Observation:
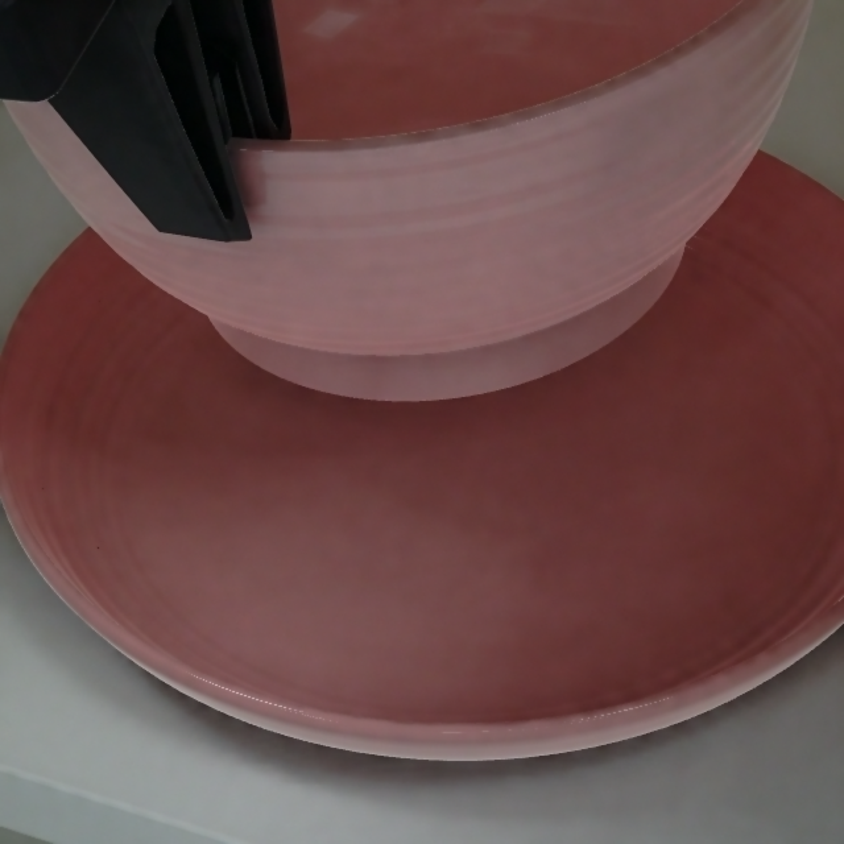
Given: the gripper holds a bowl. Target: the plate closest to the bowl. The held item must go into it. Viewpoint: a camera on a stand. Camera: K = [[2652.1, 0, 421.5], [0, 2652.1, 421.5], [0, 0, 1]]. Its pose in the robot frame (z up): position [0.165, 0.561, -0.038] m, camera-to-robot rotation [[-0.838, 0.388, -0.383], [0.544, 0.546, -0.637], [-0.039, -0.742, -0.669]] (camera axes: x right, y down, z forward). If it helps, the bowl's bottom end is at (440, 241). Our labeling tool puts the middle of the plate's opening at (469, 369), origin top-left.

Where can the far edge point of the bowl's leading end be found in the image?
(435, 100)

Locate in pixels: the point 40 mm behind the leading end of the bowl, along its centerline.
(413, 61)

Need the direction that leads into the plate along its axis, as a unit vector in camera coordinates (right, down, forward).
[0.04, 0.74, 0.67]

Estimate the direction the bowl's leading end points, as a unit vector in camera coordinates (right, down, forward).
[0.12, 0.74, 0.66]

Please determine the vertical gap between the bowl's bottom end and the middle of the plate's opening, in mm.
6.8 mm

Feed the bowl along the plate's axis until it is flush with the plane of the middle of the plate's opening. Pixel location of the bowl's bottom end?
(441, 269)

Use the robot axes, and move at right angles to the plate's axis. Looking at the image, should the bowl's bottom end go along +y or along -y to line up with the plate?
+y

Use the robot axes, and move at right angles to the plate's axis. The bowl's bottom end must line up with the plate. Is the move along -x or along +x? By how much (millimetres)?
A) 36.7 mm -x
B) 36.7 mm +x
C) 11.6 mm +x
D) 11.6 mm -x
C

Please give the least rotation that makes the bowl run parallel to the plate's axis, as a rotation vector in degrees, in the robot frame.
[-3, -4, 0]

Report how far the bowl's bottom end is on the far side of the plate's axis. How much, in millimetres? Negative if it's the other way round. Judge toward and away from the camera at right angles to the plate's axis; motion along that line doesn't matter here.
28.8

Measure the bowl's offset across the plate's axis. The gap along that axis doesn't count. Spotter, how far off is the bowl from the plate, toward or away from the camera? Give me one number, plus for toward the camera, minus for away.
-28.8 mm

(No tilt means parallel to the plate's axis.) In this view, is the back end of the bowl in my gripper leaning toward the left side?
Yes

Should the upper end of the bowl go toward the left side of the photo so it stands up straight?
No

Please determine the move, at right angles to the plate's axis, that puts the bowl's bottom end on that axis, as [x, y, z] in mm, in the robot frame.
[11.6, 26.7, 0.0]

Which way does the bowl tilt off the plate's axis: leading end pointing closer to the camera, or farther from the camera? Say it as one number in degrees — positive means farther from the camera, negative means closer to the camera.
-0.6

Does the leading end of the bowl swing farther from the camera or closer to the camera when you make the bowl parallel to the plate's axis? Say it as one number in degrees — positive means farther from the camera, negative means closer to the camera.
0.6

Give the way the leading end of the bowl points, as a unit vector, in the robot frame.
[-0.07, 0.05, -1.00]
